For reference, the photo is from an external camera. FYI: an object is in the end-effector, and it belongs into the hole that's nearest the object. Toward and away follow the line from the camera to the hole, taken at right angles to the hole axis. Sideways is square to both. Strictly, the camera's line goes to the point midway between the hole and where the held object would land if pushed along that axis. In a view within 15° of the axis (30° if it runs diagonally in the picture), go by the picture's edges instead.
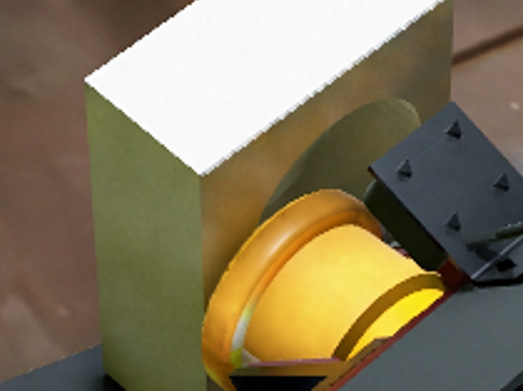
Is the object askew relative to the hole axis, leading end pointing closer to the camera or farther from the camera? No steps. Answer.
Farther
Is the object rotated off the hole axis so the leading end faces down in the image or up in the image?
Down
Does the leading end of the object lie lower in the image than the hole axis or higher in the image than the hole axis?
Lower
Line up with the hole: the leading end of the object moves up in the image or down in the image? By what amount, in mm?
Up, 25.4 mm
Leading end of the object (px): (278, 284)
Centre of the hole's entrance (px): (336, 198)
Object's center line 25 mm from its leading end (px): (351, 338)
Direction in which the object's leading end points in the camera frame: [-0.73, -0.47, 0.49]
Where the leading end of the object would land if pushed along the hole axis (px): (273, 280)
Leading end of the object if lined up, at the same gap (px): (341, 202)
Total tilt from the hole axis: 4°
